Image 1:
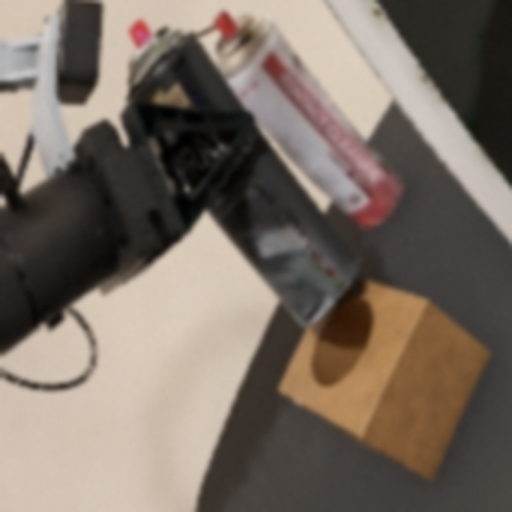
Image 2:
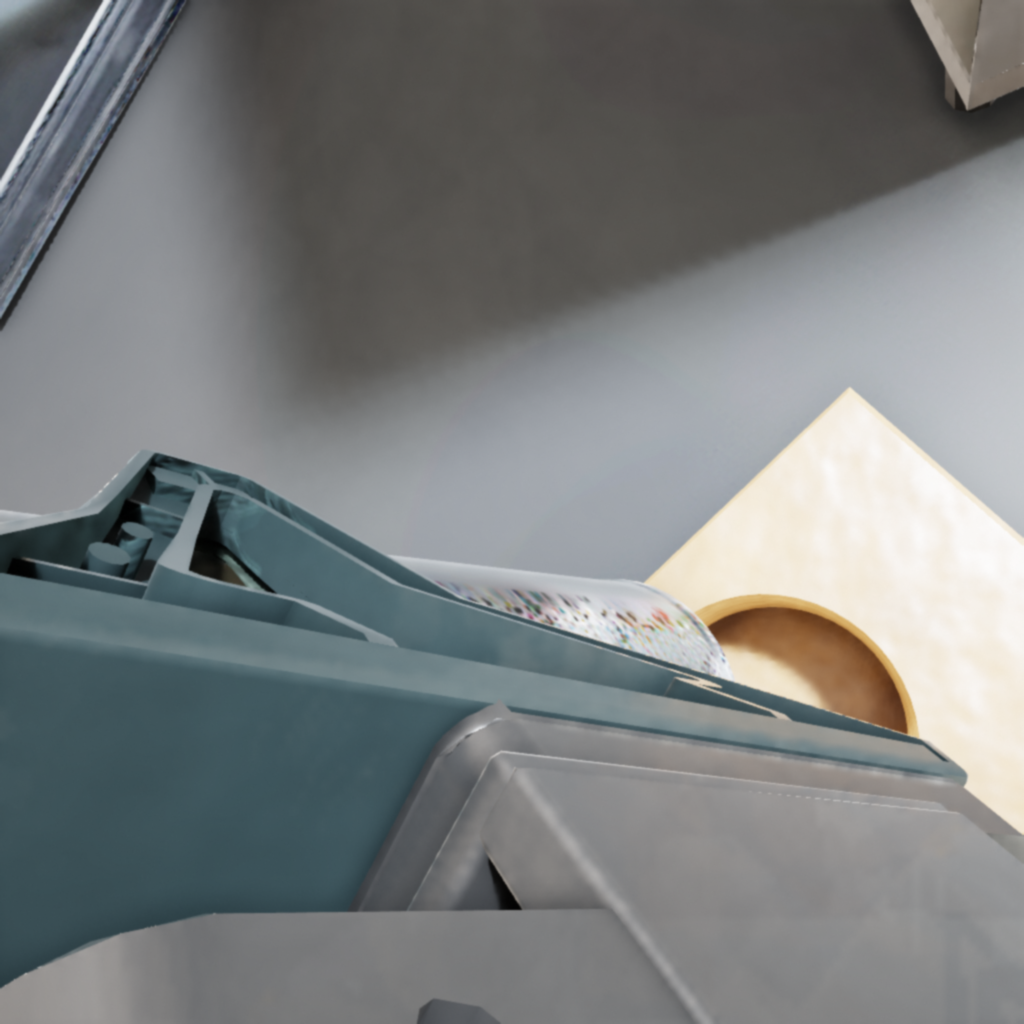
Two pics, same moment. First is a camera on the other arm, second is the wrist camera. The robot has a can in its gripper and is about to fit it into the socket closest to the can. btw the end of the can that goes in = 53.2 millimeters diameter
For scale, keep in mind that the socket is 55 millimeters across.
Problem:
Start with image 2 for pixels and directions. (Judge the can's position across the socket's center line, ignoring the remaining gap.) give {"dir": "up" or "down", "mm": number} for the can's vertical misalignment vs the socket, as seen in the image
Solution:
{"dir": "up", "mm": 3.8}
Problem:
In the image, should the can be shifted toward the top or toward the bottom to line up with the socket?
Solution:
Toward the bottom
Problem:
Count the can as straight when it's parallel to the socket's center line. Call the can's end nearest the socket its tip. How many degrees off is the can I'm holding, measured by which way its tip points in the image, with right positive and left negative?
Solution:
18°
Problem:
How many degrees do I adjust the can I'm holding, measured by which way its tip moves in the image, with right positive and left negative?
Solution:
-18°
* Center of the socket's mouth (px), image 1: (341, 341)
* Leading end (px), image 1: (332, 293)
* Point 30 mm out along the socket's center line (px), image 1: (304, 312)
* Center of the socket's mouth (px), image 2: (767, 735)
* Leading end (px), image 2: (616, 715)
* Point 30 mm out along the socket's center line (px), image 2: (754, 743)
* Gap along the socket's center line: 10.2 mm
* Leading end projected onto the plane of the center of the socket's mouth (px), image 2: (627, 713)
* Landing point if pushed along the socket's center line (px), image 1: (344, 302)
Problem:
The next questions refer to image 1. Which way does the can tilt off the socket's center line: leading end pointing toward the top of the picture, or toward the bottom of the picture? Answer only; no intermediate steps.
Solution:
Down
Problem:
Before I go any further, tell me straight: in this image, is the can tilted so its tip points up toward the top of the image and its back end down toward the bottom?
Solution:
No
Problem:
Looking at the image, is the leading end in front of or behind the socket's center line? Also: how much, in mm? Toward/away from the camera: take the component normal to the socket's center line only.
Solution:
Behind, 20.8 mm
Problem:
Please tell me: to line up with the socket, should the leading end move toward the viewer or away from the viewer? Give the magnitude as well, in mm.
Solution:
Toward, 20.8 mm
